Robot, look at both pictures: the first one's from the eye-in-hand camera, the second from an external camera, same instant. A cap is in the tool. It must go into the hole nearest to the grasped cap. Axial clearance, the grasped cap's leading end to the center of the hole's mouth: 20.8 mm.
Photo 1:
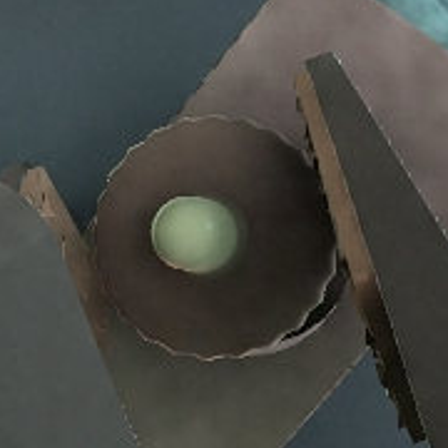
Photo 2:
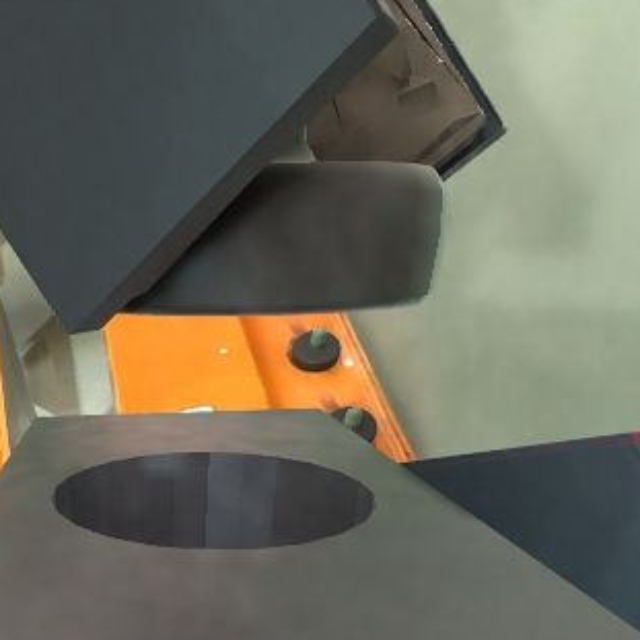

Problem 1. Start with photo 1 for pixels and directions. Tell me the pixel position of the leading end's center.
[221, 238]
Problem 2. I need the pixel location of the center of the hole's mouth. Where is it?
[245, 253]
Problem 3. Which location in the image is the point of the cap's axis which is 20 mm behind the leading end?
[190, 233]
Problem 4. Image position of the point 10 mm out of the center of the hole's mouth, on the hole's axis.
[235, 254]
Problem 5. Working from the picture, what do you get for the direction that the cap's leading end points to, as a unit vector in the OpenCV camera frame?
[0.22, 0.28, 0.93]
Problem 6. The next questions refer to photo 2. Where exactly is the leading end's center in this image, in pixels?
[236, 301]
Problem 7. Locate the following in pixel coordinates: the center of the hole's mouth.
[205, 490]
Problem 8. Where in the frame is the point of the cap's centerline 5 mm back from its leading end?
[240, 246]
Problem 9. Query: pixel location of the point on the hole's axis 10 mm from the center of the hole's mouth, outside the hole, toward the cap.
[209, 404]
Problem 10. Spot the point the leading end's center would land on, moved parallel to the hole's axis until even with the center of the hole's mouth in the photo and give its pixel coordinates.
[225, 495]
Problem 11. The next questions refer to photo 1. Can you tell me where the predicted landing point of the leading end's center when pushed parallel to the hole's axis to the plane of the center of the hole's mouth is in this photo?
[243, 237]
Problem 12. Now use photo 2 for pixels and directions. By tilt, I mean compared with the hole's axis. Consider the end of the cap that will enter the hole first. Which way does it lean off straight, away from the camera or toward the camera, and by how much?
Away from the camera, 2°
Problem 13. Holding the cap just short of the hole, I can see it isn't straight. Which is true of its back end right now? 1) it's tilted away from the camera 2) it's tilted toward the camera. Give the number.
2
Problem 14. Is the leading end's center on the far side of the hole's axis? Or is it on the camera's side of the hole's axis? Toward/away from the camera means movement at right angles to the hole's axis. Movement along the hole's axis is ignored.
Camera's side
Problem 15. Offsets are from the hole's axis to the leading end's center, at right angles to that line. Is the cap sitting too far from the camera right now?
No
